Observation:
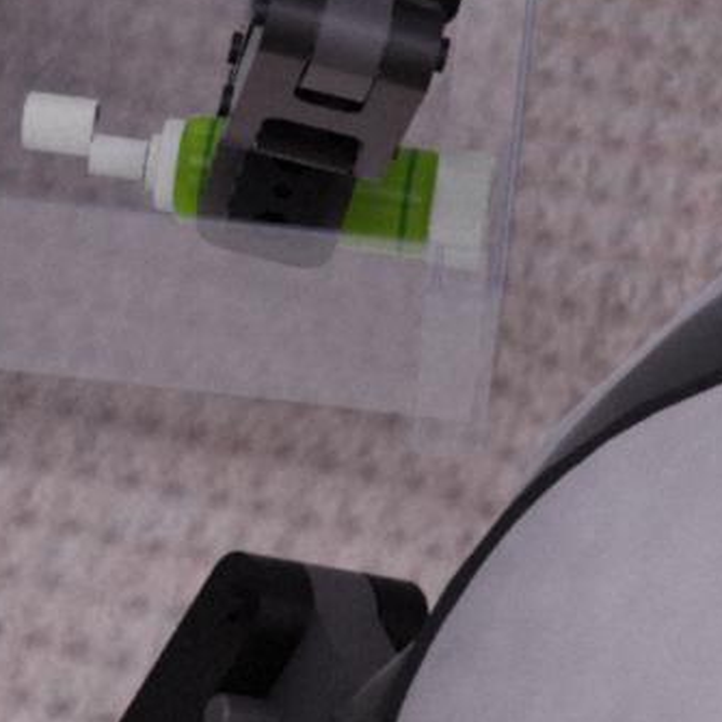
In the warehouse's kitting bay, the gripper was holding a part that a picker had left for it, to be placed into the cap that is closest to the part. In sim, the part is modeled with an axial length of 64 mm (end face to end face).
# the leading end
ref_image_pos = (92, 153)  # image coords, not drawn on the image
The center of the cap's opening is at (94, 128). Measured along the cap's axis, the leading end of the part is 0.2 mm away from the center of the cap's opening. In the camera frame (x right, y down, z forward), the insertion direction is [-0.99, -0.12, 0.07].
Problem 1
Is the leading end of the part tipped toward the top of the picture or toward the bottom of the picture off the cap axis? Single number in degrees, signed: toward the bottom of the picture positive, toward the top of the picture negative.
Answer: -1
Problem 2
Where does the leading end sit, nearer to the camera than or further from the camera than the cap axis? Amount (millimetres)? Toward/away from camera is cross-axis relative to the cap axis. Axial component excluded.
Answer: Unclear from this view: probably between 8.0 mm nearer and 8.0 mm further. I'd look again from closer, or from another side.
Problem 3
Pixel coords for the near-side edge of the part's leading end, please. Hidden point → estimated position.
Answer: (90, 152)
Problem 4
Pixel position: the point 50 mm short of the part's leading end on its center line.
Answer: (401, 199)
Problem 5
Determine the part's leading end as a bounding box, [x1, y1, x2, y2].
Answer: [88, 133, 95, 172]
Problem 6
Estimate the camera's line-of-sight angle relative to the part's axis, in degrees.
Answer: 84°
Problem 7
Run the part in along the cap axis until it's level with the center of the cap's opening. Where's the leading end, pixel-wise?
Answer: (90, 152)
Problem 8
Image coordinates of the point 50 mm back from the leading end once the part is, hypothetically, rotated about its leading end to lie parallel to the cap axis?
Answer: (403, 191)
